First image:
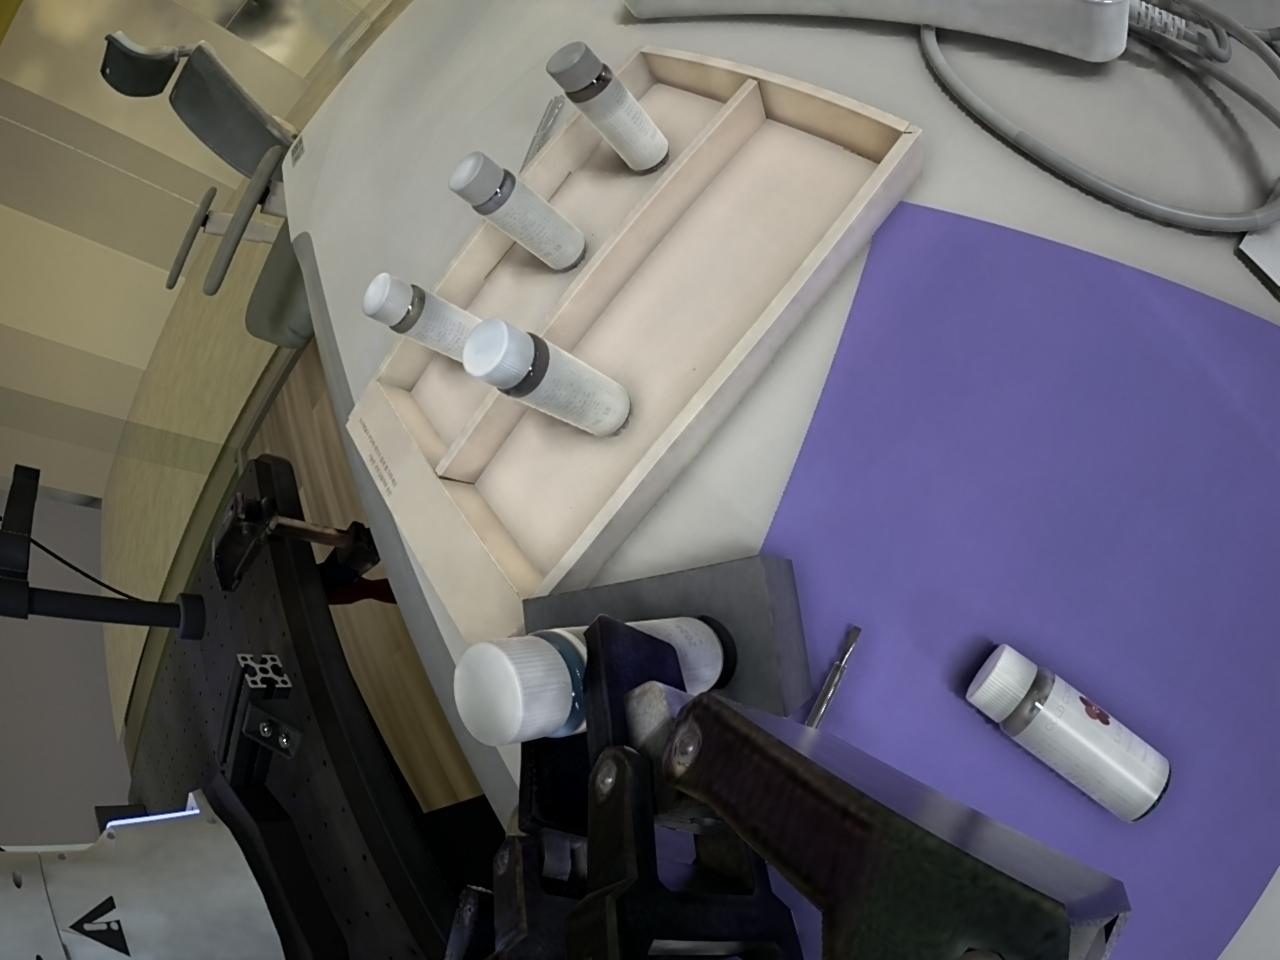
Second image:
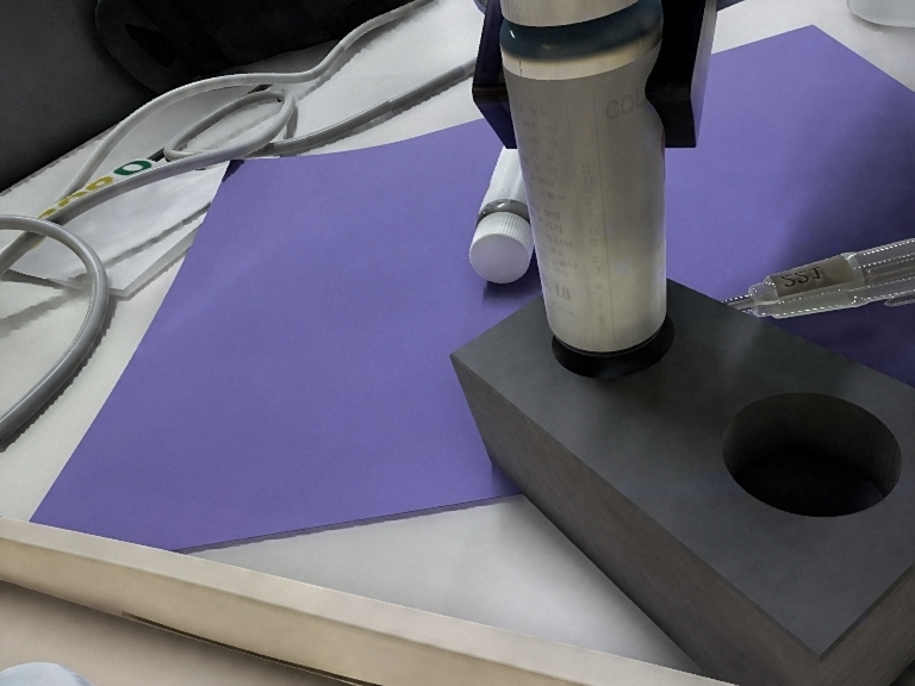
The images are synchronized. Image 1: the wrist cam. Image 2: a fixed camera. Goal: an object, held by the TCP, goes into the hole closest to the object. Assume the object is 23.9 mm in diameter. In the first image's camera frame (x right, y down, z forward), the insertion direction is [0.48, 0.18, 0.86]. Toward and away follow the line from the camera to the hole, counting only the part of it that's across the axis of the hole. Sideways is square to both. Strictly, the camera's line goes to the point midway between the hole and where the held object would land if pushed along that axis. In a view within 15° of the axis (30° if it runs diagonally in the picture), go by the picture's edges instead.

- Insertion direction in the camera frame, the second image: [0.28, 0.75, 0.60]
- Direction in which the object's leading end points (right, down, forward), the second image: [0.22, 0.70, 0.68]
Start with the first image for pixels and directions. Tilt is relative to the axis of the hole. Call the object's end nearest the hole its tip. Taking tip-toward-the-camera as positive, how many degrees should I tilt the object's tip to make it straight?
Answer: -6 degrees
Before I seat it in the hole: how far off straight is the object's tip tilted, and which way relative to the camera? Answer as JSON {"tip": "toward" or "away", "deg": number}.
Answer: {"tip": "toward", "deg": 6}
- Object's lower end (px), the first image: [690, 656]
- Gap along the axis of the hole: 4.9 mm
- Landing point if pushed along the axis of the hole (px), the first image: [696, 654]
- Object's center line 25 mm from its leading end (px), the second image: [597, 221]
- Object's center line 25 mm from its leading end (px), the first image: [642, 666]
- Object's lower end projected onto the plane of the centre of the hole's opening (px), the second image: [609, 337]
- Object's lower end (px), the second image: [606, 319]
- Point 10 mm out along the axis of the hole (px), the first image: [683, 659]
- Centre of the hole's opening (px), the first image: [697, 656]
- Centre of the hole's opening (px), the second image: [611, 336]
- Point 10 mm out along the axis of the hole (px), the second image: [604, 299]
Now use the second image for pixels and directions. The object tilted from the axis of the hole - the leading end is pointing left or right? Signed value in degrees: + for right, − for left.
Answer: -4
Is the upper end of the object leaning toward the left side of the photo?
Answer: No
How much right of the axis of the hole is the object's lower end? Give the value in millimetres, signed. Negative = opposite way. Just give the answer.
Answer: -0.4
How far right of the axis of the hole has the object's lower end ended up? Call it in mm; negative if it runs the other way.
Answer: -0.4
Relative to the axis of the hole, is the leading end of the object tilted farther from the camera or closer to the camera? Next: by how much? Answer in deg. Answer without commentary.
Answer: 5° farther
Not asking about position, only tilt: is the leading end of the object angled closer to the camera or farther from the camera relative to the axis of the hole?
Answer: Farther
